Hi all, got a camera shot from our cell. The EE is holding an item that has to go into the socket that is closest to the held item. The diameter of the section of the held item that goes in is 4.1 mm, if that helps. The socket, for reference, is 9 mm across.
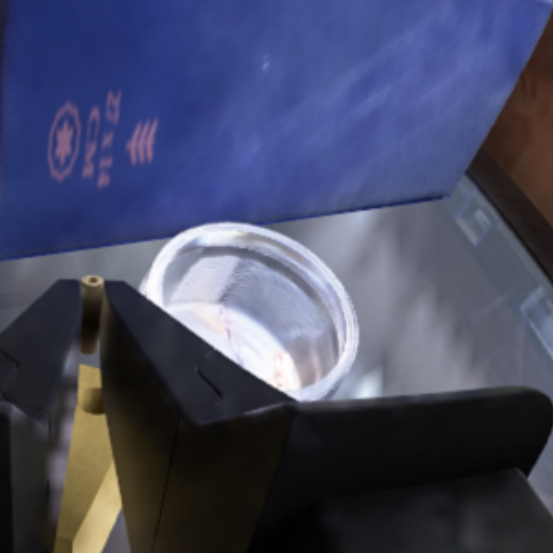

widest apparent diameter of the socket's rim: 42 px
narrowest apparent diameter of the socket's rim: 27 px
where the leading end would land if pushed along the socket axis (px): (83, 417)
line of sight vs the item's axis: 53 degrees
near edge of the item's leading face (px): (87, 355)
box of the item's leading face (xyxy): [76, 342, 98, 355]
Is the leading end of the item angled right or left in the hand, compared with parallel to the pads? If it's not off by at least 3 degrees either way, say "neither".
neither
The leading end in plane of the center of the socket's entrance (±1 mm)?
no
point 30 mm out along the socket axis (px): (104, 282)
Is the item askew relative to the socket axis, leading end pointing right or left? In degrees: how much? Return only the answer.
left, 1 degree
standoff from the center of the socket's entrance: 18.2 mm
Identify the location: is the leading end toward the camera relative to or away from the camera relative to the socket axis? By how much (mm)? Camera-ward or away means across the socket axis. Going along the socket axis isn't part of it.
toward, 5.8 mm
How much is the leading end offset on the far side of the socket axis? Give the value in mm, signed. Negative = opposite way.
-5.8
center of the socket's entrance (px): (96, 400)
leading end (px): (87, 349)
